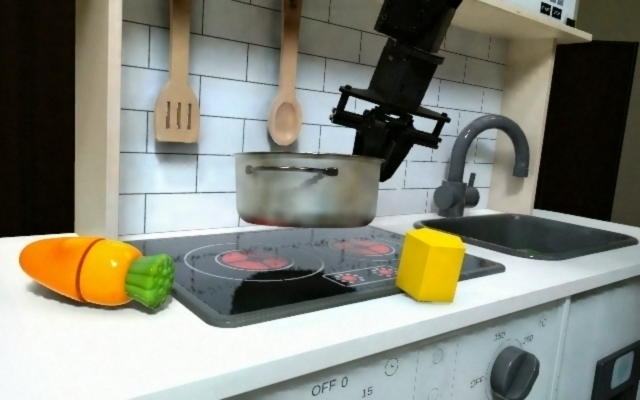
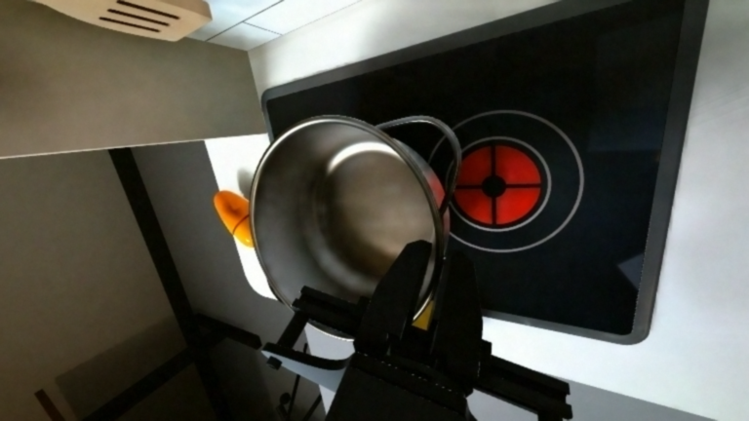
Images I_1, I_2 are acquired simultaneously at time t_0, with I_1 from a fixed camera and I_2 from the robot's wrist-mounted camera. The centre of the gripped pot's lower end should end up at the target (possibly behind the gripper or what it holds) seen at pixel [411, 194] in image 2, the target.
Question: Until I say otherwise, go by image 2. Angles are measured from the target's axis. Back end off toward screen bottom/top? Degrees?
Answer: Toward screen top, 8°

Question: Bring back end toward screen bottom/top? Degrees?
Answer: Toward screen bottom, 8°

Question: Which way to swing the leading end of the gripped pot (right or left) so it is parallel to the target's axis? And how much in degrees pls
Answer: right, 2°

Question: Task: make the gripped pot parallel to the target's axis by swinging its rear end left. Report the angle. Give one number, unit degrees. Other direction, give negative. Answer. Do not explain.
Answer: 2

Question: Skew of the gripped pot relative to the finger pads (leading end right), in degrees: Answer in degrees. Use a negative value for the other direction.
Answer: 8

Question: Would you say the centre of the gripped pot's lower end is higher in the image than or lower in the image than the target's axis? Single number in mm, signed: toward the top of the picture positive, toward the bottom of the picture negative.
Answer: -10.4

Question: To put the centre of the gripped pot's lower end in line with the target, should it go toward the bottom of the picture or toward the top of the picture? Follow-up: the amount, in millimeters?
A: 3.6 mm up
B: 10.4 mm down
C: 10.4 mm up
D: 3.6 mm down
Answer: C
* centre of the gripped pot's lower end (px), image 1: (306, 224)
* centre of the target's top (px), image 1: (315, 254)
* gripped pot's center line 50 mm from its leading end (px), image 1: (308, 161)
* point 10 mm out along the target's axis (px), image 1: (316, 242)
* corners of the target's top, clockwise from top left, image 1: (122, 243), (360, 223), (498, 264), (223, 316)
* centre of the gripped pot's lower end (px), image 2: (372, 216)
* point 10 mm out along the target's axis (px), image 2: (406, 198)
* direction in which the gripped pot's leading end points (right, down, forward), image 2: [0.45, -0.18, 0.88]
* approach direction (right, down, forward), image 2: [0.48, -0.31, 0.82]
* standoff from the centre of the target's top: 28.3 mm
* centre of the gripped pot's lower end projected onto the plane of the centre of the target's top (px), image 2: (390, 204)
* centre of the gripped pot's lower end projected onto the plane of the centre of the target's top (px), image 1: (303, 258)
